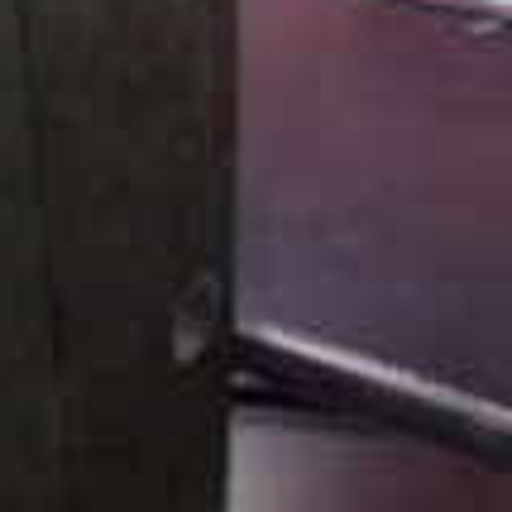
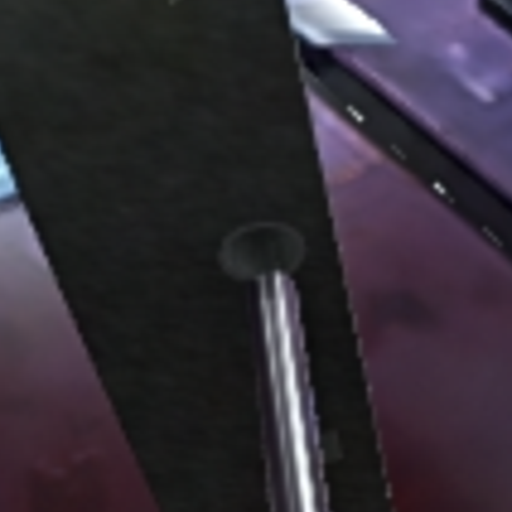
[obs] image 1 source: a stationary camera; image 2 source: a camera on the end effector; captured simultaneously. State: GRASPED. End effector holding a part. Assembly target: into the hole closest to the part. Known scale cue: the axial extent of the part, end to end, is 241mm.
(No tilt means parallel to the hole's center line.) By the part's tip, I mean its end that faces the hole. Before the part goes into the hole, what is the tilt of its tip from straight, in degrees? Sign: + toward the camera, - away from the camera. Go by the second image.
-2.5°
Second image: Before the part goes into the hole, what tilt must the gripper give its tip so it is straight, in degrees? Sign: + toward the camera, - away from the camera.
+2.5°
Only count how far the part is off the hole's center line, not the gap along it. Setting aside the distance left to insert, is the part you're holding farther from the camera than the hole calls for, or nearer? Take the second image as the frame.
Farther
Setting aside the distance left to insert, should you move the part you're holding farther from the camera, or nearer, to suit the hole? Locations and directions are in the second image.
Nearer
